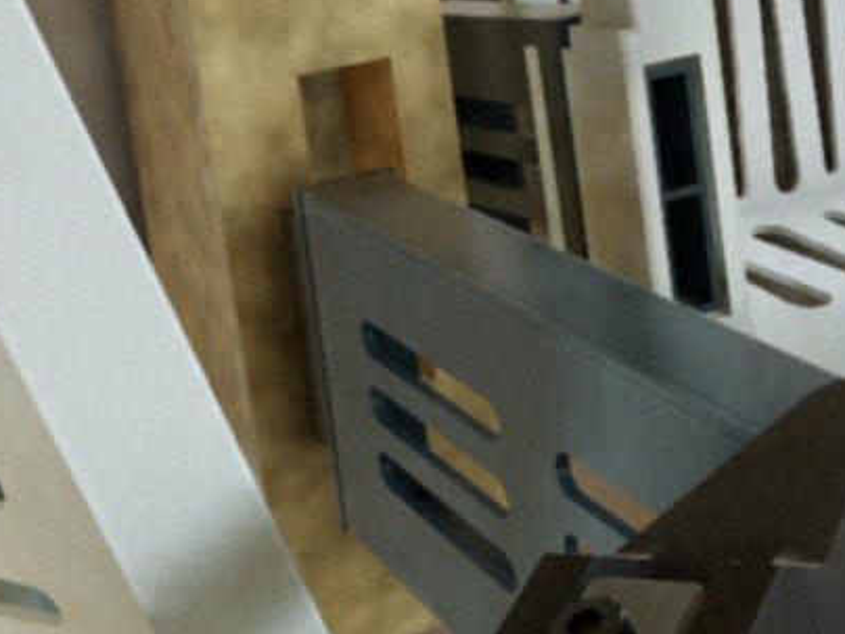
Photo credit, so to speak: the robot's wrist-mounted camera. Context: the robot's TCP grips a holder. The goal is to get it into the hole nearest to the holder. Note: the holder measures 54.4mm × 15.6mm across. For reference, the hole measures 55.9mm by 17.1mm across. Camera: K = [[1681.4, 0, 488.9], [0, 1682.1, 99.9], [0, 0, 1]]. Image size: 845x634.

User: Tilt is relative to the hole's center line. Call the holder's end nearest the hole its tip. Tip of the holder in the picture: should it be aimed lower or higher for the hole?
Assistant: lower
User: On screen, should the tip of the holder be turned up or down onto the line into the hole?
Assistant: down
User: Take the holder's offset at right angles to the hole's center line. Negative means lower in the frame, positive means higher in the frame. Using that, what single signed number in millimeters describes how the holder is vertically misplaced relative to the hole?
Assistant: -16 mm
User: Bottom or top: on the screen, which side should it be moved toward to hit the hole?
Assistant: top
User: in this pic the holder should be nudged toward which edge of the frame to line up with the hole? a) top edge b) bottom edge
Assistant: a
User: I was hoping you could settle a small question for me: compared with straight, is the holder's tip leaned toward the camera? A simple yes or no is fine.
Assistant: No
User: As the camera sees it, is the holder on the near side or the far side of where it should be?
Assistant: the near side
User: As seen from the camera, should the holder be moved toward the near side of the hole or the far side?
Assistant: far
